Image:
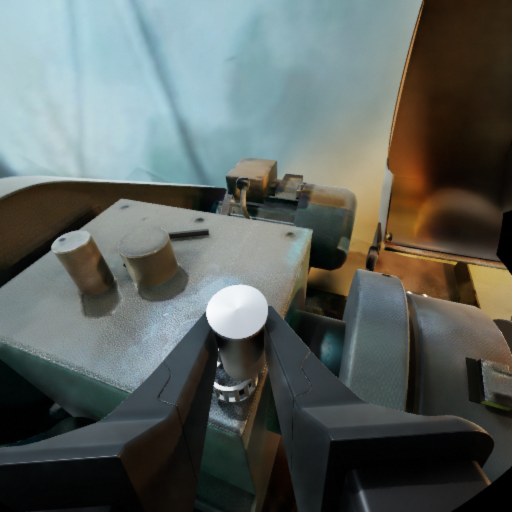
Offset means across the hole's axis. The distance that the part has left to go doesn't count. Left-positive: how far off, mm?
-7 mm

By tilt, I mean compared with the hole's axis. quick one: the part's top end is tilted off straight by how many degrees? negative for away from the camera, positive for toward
+8°
